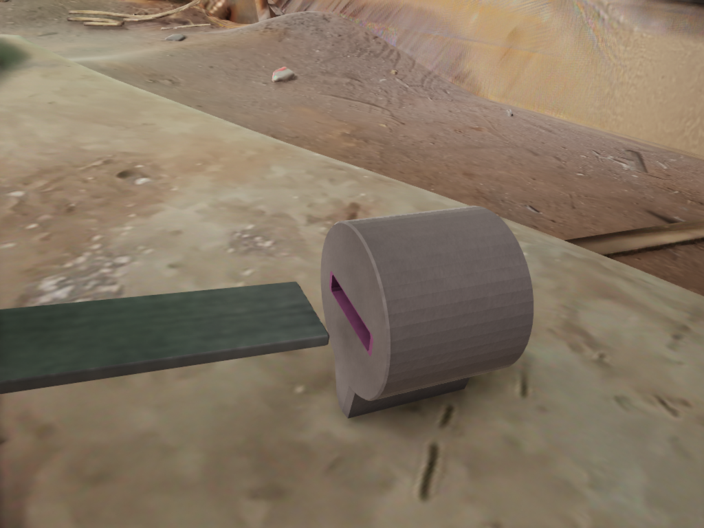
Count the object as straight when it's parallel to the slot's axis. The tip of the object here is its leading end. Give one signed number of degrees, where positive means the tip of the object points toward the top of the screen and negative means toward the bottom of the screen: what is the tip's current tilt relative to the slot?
-3
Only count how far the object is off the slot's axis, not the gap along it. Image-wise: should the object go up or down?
Down
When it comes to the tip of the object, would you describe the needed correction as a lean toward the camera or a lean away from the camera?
Toward
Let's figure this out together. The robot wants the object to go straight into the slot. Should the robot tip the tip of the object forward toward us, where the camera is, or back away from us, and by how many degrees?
Forward toward us, 5 degrees.
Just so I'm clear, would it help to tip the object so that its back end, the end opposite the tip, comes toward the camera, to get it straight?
No
